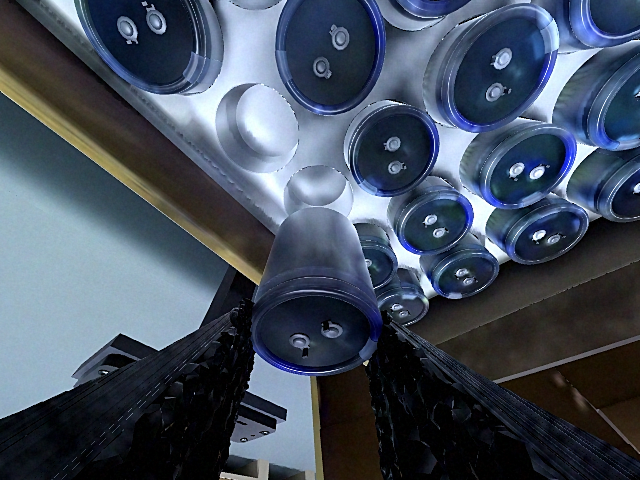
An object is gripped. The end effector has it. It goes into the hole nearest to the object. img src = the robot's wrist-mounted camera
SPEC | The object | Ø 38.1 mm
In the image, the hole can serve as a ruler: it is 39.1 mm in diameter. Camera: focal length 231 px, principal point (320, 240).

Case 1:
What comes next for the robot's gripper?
Tilt the object's back end 3.7° further from the camera, pivoting on its leading end. Shift the object 0.7 mm to the right and 6.6 mm nearer to the camera. Then guide it straight in.
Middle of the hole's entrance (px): (318, 201)
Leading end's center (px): (317, 244)
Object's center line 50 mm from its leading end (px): (315, 339)
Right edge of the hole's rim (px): (353, 200)
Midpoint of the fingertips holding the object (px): (314, 326)
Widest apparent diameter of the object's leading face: 83 px
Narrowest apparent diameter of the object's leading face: 71 px
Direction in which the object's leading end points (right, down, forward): [0.00, -0.51, 0.86]
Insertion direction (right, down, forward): [-0.01, -0.56, 0.83]
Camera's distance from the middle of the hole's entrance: 13.3 cm
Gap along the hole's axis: 33.4 mm
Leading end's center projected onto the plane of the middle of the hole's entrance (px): (317, 211)
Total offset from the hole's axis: 6.7 mm
